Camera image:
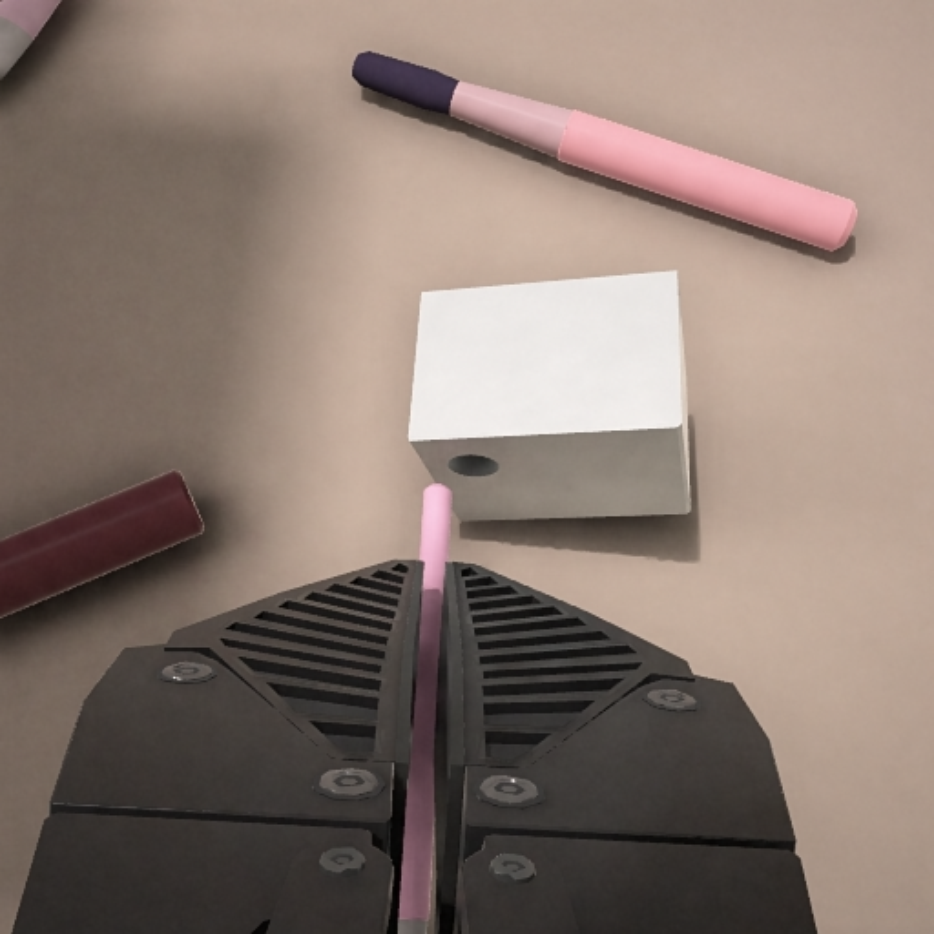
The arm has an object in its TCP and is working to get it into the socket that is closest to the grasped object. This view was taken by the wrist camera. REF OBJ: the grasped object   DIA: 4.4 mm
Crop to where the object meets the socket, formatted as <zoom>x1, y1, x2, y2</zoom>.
<zoom>290, 380, 580, 670</zoom>
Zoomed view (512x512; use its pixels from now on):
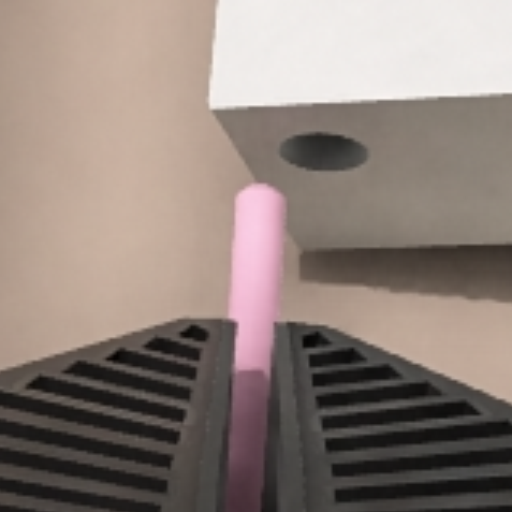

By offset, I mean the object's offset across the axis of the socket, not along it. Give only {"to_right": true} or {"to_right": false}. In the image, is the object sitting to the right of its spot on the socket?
{"to_right": false}

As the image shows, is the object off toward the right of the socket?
No

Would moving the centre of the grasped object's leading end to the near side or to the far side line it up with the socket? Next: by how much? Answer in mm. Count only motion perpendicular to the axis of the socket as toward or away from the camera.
Far side, 2.4 mm

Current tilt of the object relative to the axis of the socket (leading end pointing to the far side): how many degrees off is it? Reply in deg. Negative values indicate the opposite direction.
0

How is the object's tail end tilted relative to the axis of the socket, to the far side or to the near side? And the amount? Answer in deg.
0°

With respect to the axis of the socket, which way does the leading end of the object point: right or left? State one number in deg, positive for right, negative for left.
-1

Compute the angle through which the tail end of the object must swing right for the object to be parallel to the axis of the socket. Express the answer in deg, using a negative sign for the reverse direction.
-1
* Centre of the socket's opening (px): (323, 152)
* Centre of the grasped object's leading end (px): (261, 190)
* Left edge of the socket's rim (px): (277, 149)
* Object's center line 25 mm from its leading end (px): (245, 465)
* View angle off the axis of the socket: 65°
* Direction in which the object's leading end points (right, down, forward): [0.04, -0.91, 0.42]
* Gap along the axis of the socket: 5.2 mm
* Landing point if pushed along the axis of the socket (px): (265, 137)
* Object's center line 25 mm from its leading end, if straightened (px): (240, 465)
